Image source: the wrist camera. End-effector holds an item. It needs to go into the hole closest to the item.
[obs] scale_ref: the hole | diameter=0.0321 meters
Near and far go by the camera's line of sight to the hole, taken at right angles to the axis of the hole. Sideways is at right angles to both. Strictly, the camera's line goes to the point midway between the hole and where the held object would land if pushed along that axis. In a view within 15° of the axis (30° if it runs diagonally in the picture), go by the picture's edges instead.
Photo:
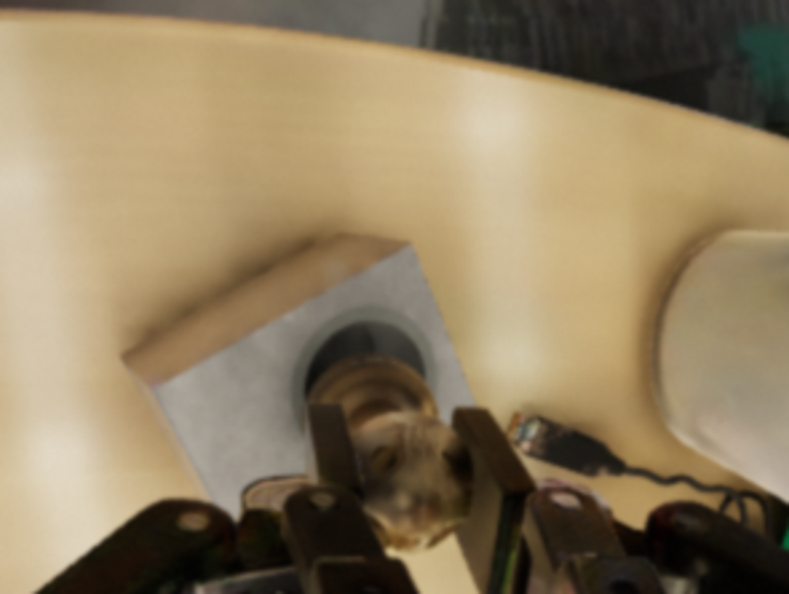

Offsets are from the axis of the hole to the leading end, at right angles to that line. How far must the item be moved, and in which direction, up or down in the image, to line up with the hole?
6.7 mm up

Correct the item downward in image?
No

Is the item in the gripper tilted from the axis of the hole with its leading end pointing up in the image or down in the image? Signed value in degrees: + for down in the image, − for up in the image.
-8

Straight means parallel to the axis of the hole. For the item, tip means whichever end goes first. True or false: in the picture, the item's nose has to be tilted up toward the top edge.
False

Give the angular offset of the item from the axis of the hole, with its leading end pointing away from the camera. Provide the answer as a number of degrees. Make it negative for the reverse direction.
15

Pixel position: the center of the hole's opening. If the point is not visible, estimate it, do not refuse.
[366, 387]

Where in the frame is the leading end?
[369, 421]

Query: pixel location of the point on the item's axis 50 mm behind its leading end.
[409, 492]

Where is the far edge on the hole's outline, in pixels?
[416, 415]

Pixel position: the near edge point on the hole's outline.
[312, 357]

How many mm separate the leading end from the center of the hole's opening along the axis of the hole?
8.6 mm

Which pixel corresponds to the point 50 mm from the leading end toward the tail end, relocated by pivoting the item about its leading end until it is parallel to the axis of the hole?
[484, 490]

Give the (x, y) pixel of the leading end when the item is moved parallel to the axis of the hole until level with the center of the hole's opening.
[354, 412]
